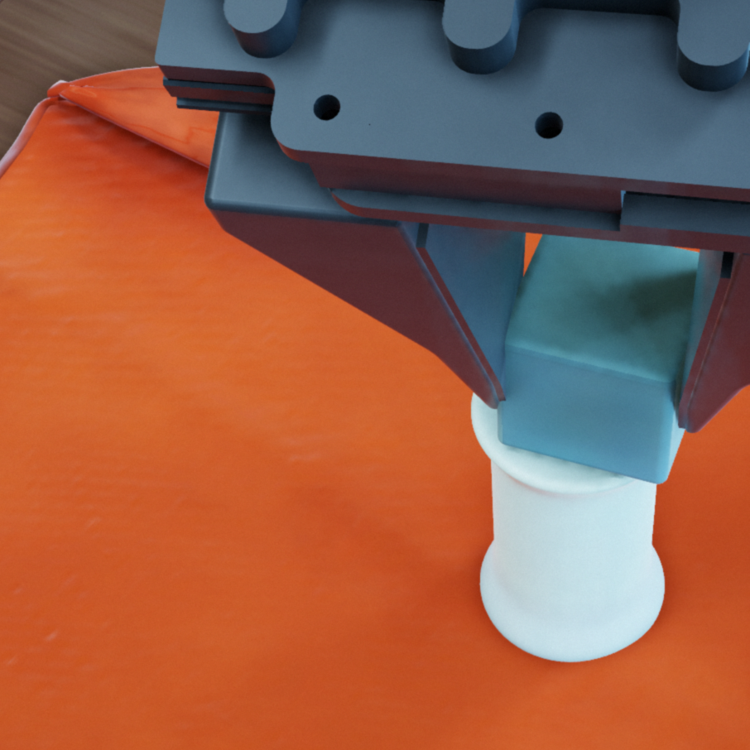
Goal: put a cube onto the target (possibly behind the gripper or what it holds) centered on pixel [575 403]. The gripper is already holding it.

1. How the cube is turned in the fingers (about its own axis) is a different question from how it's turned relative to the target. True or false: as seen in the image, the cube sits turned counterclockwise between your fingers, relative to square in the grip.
False

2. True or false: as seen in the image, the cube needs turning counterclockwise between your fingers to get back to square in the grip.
True

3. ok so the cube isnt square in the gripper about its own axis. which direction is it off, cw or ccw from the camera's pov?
cw

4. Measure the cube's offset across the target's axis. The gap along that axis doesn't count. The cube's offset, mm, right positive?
4 mm

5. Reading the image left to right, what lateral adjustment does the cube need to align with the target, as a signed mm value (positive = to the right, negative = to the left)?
-4 mm

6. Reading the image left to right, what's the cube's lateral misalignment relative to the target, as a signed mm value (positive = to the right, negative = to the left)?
+4 mm
